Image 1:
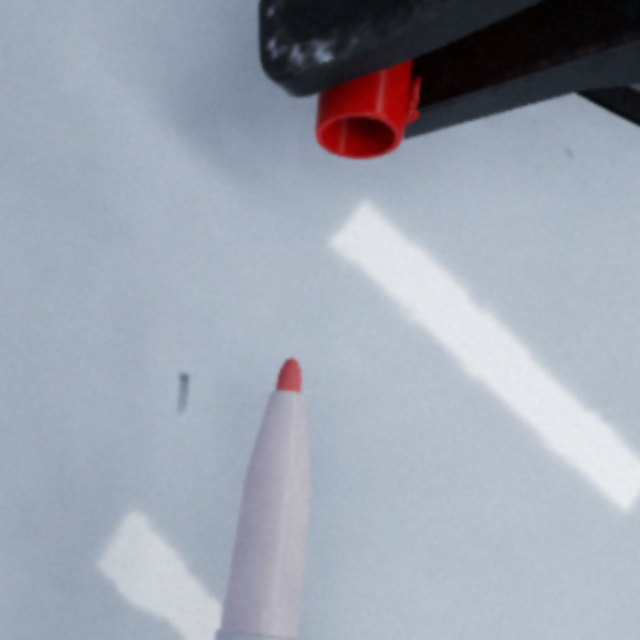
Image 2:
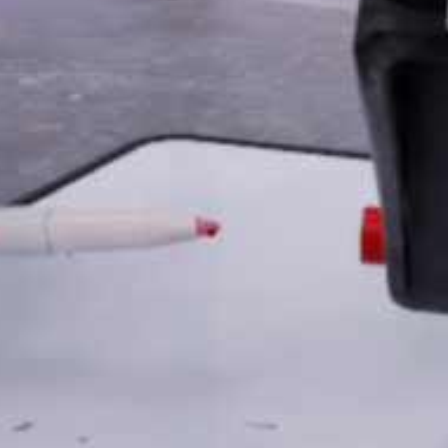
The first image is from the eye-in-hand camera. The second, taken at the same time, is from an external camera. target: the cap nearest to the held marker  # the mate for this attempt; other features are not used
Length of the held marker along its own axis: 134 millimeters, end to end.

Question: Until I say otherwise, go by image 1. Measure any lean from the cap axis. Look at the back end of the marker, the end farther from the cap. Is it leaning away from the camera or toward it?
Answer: Away

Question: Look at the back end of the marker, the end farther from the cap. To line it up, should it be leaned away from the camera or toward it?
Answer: Toward it

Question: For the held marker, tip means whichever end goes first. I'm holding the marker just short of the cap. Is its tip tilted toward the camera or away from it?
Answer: Toward the camera.

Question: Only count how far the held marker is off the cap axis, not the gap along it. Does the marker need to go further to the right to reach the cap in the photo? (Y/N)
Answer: Y

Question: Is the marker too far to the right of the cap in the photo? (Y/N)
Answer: N
